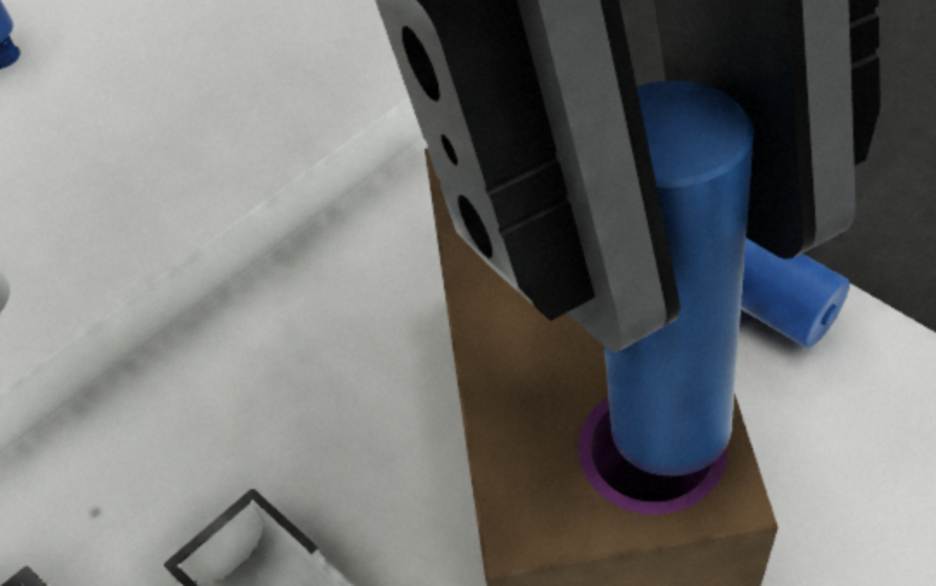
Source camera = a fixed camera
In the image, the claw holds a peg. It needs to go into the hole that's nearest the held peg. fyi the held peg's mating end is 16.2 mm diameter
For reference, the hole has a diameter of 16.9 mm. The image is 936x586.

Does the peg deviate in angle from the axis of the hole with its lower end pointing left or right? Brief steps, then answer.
Lower end at [671, 428]
30 mm back along its center line: [669, 270]
If it were straight, that would be at [683, 283]
The difference has a component of 14.8 px left
At about 9.09 px/mm, that's 14.8 / 9.09 = 1.6 mm
Its top leans asin(1.6 / 30) = 3° that way, so its lower end points right
Answer: Right
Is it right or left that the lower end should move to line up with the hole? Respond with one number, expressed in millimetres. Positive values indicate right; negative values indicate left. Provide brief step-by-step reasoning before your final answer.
Lower end at [671, 428], hole at [652, 446]
Gap along the axis ≈ 4.2 mm
Pushed straight in, it lands at [669, 444]
Its miss has a component of 17.1 px right
Scale that way ≈ 7.32 px/mm
Offset = 17.1 / 7.32 = 2.3 mm
Answer: -2.3
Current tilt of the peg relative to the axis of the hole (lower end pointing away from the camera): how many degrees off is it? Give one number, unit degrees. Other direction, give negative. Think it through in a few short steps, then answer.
If it were straight, the peg would be seen about 32° from end-on
It's seen about 36° from end-on
Its top leans 36 - 32 = 4° away from the camera, so its lower end points towards the camera
Answer: -4
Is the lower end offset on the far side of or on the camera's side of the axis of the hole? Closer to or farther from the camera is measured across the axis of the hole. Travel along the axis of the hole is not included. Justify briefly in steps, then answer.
Lower end at [671, 428], hole at [652, 446]
Gap along the axis ≈ 4.2 mm
Pushed straight in, it lands at [669, 444]
Its miss has a component of 3.8 px away from the camera
Scale that way ≈ 6.26 px/mm
Offset = 3.8 / 6.26 = 0.6 mm
Answer: Far side
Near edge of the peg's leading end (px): [667, 478]
